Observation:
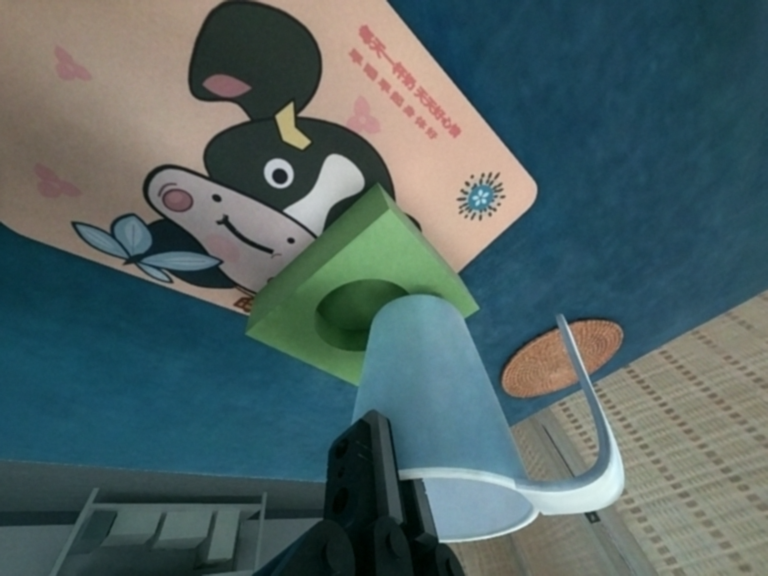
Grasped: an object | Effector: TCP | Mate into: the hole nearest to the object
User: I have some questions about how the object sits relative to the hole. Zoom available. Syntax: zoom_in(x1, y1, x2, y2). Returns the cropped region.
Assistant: zoom_in(210, 180, 590, 560)
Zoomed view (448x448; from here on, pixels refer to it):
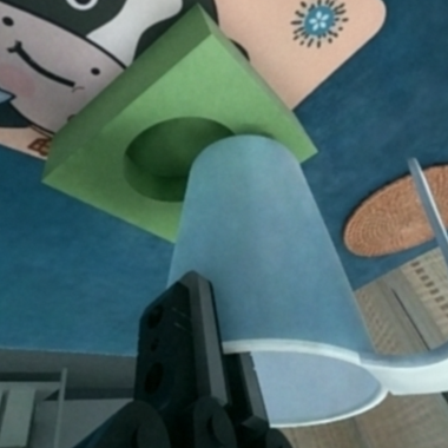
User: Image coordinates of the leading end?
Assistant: (244, 174)
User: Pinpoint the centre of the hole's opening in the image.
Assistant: (183, 164)
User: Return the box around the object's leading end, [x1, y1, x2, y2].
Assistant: [192, 133, 297, 209]
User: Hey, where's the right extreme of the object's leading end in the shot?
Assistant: (297, 167)
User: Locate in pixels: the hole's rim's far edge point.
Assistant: (196, 199)
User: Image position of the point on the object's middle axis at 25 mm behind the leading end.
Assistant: (247, 208)
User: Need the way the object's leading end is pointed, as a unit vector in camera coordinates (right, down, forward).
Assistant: [0.03, -0.59, 0.81]
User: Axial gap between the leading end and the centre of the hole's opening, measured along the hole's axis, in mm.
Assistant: 7 mm
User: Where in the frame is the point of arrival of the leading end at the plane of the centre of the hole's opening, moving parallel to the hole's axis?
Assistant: (241, 165)
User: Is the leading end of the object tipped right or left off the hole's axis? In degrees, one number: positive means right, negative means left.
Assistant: +10.7
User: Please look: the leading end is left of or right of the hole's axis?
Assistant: right
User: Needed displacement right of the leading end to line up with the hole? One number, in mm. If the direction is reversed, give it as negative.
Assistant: -32
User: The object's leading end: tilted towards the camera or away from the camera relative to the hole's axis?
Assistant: away
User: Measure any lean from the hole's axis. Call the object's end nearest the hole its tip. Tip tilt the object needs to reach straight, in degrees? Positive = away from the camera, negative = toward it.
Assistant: -6.2°
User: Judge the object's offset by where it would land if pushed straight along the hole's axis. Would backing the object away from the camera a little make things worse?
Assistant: Yes
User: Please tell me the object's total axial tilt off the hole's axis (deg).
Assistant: 12.4
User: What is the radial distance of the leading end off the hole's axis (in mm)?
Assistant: 35
